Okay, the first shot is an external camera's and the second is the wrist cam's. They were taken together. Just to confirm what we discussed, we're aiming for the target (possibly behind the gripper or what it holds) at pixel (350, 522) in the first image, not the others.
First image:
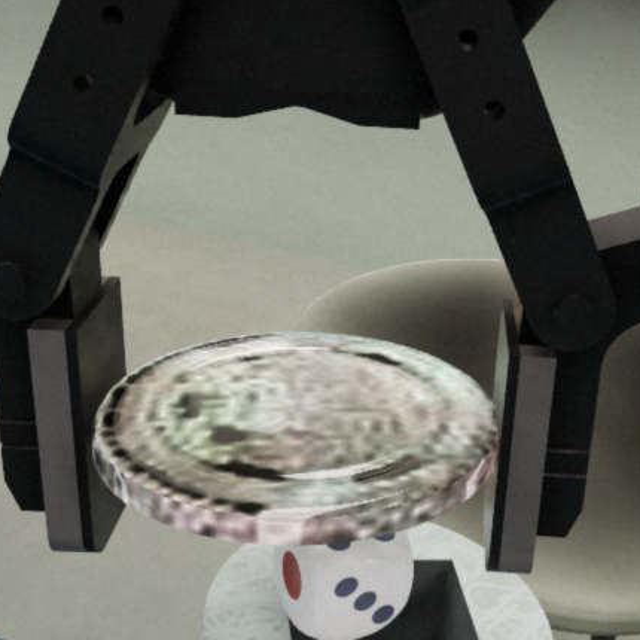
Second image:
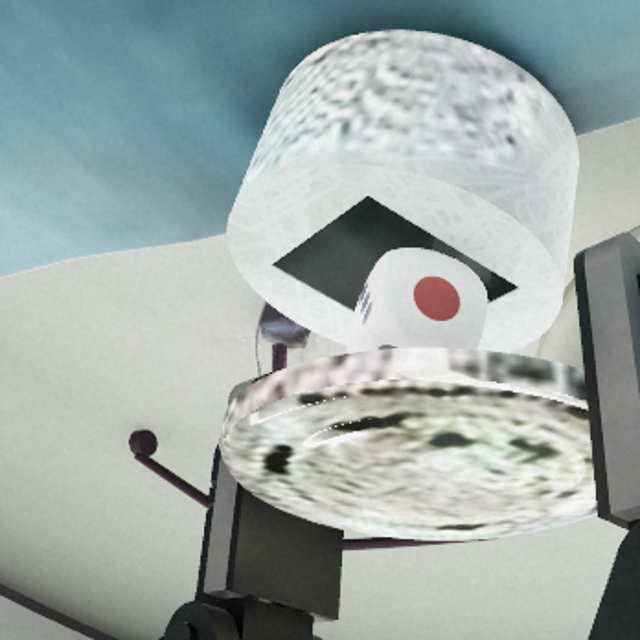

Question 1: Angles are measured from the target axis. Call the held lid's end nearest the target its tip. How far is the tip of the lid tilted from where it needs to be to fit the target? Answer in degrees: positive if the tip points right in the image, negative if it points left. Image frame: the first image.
+8°

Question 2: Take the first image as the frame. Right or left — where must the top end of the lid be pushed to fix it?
It must be pushed to the right.

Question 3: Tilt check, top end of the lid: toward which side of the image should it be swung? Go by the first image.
Right

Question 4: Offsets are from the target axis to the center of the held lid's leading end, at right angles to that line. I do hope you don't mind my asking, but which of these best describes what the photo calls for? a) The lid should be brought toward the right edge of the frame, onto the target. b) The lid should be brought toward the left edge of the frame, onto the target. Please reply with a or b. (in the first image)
a

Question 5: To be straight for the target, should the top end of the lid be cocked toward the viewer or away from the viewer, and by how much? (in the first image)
Toward the viewer, 6°

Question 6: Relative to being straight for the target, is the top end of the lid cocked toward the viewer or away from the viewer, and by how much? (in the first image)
Away from the viewer, 6°
